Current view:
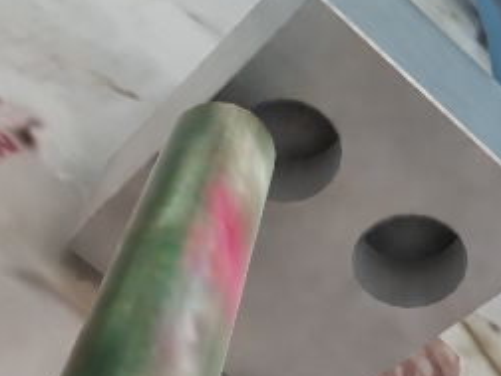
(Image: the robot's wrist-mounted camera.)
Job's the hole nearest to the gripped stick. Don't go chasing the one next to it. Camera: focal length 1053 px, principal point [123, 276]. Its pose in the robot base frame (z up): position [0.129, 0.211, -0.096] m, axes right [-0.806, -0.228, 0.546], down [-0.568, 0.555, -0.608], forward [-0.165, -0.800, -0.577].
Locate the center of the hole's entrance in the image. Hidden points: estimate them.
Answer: [282, 152]
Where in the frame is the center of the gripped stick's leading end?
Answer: [220, 151]
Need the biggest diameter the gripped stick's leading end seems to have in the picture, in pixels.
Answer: 111 px
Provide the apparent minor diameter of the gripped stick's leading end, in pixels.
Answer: 98 px
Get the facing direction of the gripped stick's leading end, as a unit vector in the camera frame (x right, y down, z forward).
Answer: [0.23, -0.54, 0.81]
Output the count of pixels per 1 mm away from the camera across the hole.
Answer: 4.4
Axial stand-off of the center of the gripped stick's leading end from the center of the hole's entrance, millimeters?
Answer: 9 mm
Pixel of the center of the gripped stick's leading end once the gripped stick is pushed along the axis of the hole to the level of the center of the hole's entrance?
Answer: [227, 131]
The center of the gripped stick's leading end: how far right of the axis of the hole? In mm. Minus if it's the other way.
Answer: -12
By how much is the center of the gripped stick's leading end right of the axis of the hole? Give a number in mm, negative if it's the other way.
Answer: -12
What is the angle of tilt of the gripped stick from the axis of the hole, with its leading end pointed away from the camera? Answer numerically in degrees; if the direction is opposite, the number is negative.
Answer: 1
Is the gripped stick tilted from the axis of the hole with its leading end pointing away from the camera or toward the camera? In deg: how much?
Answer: away, 1°
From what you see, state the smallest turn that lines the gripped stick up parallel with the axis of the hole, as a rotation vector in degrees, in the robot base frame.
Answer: [0, 0, 1]
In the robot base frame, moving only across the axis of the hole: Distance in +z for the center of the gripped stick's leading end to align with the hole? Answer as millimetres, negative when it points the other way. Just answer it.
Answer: 4
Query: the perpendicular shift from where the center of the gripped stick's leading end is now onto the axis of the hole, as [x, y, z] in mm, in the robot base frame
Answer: [-11.5, 0.0, 3.8]
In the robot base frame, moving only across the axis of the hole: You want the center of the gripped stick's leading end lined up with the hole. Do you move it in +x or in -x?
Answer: -x
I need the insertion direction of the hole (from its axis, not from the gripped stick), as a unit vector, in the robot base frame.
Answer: [0.00, -1.00, 0.00]
